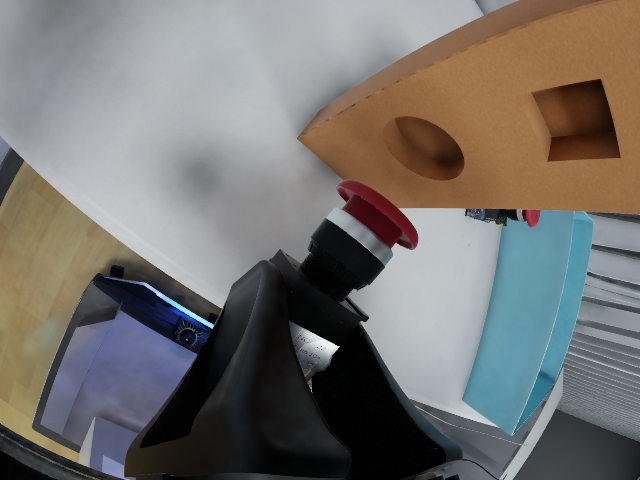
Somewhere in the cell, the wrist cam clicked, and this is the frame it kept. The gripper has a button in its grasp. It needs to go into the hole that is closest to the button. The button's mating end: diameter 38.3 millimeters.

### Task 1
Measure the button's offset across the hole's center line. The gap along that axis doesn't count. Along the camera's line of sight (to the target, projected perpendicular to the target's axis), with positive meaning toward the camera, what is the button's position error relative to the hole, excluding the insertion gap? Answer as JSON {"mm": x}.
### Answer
{"mm": 2.9}
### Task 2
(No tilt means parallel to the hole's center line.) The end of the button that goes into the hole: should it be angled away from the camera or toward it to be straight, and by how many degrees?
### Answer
Away from the camera, 10°
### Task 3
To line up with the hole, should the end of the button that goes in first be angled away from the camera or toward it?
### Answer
away
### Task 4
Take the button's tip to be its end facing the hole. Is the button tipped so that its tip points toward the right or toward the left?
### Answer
Its tip points toward the right.
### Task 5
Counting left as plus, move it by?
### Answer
-2.2 mm
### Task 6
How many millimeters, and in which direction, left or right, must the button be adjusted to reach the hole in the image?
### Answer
2.2 mm, right
